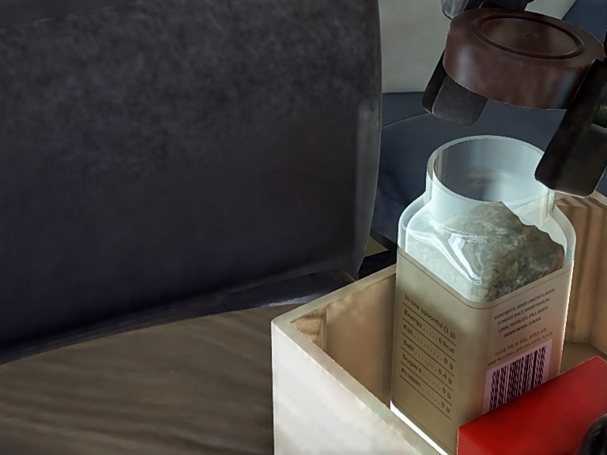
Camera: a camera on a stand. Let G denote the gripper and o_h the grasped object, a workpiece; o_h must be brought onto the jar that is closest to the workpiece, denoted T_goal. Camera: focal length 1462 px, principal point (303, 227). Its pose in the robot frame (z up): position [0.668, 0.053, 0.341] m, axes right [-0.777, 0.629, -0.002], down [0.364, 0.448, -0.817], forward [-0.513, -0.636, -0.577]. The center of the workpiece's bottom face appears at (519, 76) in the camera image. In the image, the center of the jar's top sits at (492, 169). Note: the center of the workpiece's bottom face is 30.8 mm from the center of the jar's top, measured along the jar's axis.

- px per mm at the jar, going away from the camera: 1.8
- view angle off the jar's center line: 57.3°
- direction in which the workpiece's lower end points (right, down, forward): [-0.14, 0.87, 0.48]
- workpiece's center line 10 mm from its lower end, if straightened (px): (522, 45)
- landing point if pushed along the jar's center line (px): (510, 167)

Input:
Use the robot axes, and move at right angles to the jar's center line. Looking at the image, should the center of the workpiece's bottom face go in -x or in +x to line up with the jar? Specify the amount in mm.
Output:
+x, 5 mm

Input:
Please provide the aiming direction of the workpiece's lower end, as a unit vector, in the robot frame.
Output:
[0.18, 0.00, -0.98]

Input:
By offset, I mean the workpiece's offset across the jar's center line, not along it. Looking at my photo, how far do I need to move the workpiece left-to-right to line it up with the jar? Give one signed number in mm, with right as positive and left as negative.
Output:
-5 mm

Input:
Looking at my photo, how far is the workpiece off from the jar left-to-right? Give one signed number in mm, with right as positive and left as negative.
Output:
+5 mm

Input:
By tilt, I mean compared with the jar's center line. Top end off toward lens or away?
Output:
away

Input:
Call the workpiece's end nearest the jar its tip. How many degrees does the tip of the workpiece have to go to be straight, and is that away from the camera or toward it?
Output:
7.7°, away from the camera

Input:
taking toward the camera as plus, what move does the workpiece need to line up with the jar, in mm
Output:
+2 mm

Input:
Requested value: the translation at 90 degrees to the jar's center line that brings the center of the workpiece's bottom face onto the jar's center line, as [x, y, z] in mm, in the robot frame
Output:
[4.9, -2.7, 0.0]
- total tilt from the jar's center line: 10.4°
